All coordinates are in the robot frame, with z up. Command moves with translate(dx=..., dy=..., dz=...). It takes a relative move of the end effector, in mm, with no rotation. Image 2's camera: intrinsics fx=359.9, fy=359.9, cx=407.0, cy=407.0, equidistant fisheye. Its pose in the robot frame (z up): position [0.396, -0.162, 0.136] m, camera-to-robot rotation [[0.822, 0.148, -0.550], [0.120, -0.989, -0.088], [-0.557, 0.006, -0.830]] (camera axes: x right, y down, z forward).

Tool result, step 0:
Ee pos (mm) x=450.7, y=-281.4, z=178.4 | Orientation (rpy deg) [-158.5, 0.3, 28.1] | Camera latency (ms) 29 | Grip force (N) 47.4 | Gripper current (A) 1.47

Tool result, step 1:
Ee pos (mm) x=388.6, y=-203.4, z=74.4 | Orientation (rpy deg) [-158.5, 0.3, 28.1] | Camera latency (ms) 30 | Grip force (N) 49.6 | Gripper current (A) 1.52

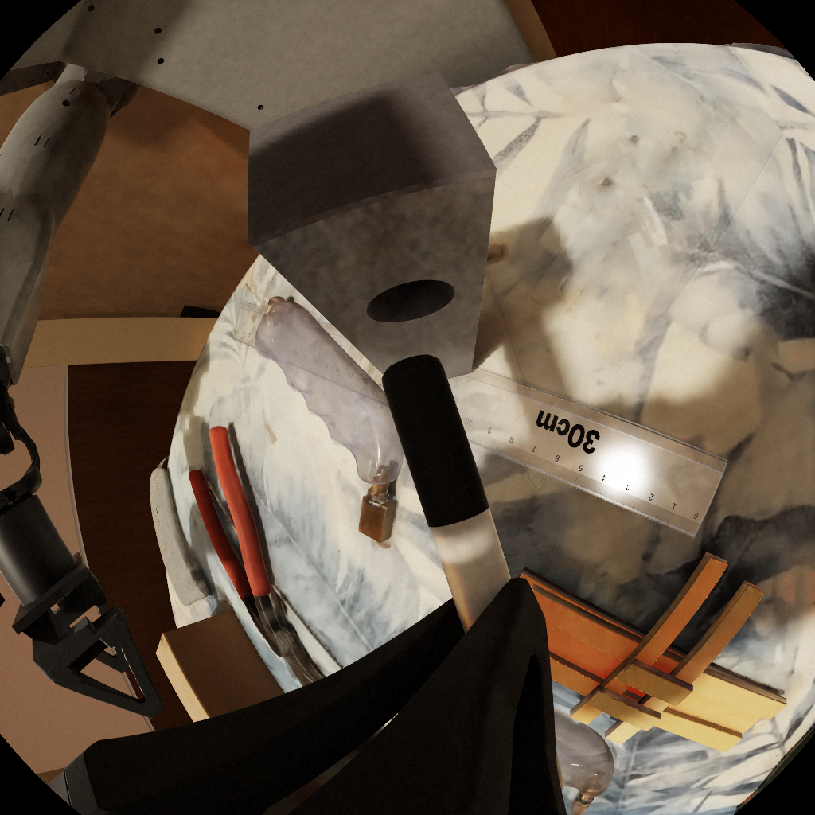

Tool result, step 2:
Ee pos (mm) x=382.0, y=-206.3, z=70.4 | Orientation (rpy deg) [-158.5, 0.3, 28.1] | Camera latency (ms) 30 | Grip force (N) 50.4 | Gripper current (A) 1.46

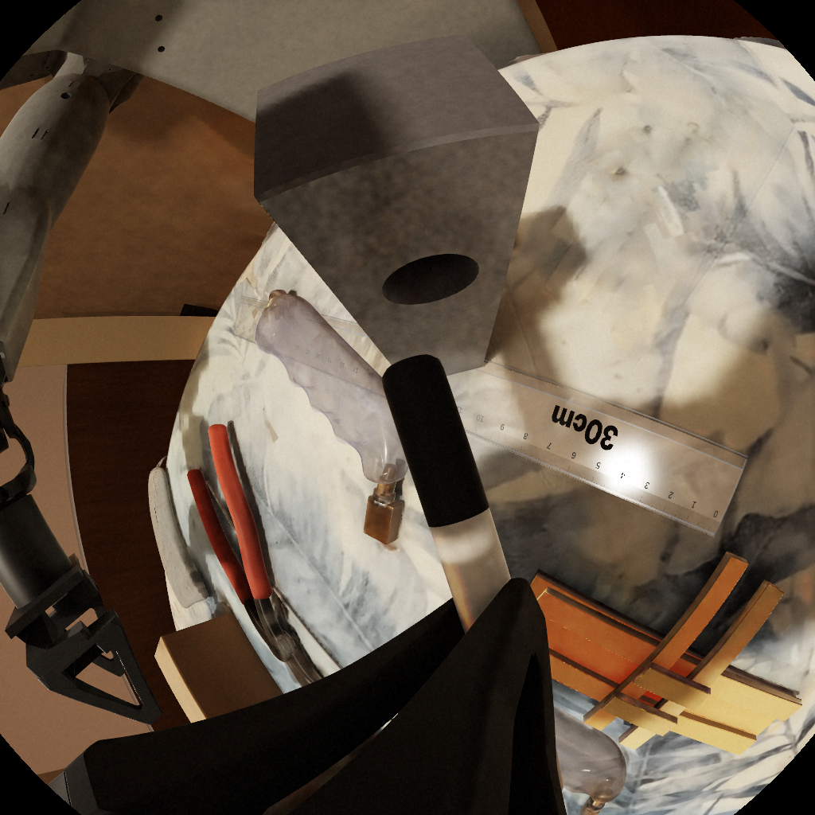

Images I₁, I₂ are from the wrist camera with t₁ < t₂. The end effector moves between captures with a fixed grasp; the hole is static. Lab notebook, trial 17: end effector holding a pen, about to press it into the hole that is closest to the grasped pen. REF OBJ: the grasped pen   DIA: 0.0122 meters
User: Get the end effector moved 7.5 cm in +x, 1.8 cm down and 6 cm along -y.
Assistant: translate(dx=75.0, dy=-60.0, dz=-18.0)
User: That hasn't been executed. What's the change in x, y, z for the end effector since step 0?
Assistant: x=-68.7, y=75.1, z=-108.0
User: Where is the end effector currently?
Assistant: x=382.0, y=-206.3, z=70.4
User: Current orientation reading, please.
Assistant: [-158.5, 0.3, 28.1]
